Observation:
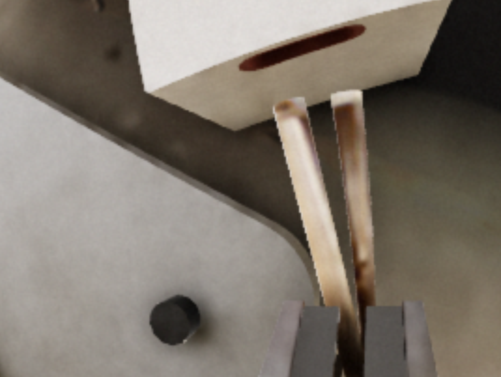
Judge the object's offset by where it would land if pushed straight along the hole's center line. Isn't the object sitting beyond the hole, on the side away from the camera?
Yes
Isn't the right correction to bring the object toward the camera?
Yes
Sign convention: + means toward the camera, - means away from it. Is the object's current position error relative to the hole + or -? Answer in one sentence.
The error is -.
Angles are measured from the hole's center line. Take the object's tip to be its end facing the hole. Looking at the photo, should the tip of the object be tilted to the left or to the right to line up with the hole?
To the left.
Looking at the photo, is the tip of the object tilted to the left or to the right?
To the right.
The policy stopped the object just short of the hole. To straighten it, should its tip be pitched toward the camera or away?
Its tip should be pitched toward the camera.
